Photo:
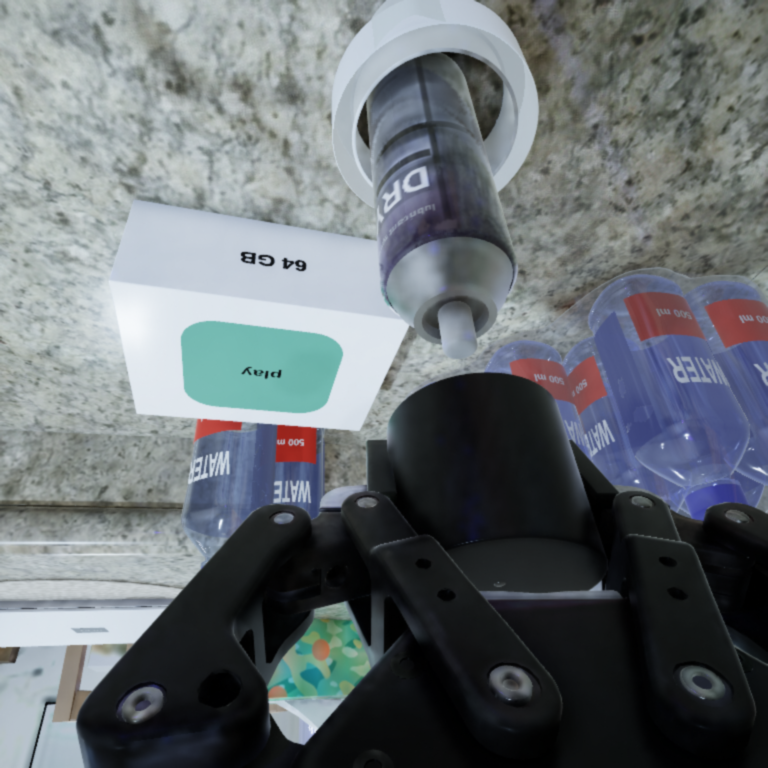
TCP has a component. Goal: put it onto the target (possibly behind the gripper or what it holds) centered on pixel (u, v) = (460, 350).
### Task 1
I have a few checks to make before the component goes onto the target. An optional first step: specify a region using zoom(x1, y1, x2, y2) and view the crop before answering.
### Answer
zoom(290, 200, 680, 590)
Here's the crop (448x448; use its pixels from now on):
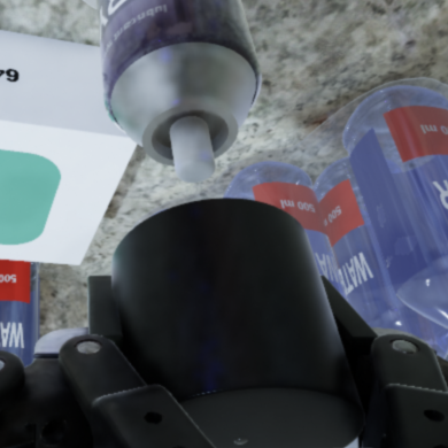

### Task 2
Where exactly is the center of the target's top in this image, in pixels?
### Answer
(196, 172)

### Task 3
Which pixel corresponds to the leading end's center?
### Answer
(208, 263)

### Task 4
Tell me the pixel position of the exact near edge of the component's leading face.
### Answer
(197, 199)

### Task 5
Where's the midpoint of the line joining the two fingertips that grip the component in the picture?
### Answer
(201, 301)

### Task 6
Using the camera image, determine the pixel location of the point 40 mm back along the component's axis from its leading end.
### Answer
(235, 411)

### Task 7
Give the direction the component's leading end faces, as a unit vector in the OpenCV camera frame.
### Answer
[-0.04, -0.75, 0.66]

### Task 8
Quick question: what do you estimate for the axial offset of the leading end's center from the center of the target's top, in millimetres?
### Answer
33.2 mm

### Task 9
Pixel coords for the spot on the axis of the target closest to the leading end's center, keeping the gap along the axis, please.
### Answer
(213, 271)

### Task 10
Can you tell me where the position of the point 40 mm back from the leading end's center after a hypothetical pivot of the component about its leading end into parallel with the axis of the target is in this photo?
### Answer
(235, 419)

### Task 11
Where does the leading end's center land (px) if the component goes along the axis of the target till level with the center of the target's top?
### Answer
(191, 163)

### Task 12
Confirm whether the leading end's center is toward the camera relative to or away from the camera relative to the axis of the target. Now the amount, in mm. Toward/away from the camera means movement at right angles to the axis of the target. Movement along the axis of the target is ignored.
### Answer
toward, 4.9 mm

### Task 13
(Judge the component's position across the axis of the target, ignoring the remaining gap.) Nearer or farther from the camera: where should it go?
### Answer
farther

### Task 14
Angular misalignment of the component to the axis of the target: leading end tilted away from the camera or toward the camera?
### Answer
away

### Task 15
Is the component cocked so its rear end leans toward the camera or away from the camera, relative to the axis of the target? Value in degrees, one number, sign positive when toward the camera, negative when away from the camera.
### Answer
+8

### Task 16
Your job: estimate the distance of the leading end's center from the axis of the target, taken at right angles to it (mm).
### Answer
5.0 mm
